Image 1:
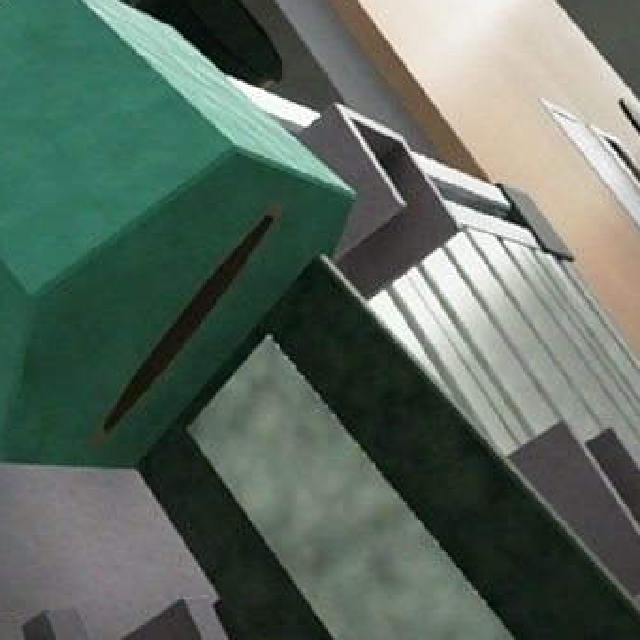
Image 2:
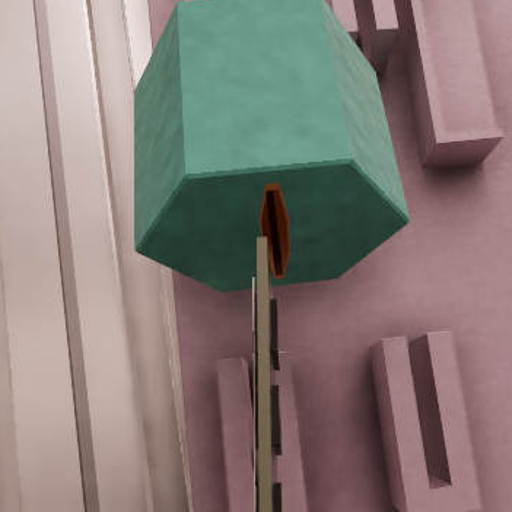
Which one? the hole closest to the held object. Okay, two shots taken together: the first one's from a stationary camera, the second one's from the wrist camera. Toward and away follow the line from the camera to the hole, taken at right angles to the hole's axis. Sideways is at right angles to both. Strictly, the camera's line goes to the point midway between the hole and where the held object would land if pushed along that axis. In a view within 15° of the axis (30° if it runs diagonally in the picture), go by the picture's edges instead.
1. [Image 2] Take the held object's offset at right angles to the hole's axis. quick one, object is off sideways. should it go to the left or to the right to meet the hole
to the right
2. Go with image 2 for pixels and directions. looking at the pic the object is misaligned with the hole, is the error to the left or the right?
to the left
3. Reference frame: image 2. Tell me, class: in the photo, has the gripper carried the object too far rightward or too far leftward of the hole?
It has carried it too far leftward.
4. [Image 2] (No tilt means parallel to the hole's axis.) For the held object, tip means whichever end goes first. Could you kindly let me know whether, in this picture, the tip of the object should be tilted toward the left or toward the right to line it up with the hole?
The tip should be tilted toward the left.
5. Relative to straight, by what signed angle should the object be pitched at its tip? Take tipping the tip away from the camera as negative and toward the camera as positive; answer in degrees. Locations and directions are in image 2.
-2.3°
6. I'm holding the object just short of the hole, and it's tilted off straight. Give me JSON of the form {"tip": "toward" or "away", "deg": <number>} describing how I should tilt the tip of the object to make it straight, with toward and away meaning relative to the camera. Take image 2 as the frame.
{"tip": "away", "deg": 2.3}
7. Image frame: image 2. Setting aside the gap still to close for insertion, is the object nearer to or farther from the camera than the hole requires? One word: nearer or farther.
nearer
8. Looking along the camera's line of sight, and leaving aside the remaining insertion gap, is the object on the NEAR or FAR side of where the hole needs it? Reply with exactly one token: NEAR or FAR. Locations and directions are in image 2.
NEAR
